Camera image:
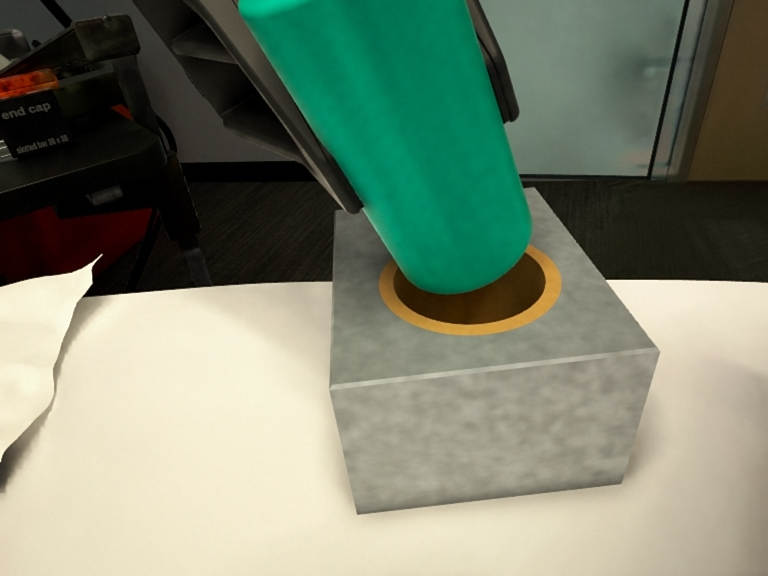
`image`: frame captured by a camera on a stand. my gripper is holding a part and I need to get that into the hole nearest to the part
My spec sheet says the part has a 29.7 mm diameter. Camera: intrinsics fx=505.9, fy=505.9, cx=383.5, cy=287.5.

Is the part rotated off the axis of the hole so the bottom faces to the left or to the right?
right
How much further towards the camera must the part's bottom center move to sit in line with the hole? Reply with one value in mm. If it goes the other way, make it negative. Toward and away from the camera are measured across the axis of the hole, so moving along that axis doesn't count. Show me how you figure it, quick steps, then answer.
Bottom at [463, 240], hole at [467, 276]
Gap along the axis ≈ 7.7 mm
Pushed straight in, it lands at [463, 270]
Its miss has a component of 6.8 px further from the camera
Scale that way ≈ 2.51 px/mm
Offset = 6.8 / 2.51 = 2.7 mm
Answer: 2.7
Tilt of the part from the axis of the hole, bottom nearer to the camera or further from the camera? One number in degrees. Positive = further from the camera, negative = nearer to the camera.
16
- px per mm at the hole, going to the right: 4.6
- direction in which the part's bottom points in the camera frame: [0.41, 0.59, 0.69]
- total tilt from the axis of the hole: 23 degrees
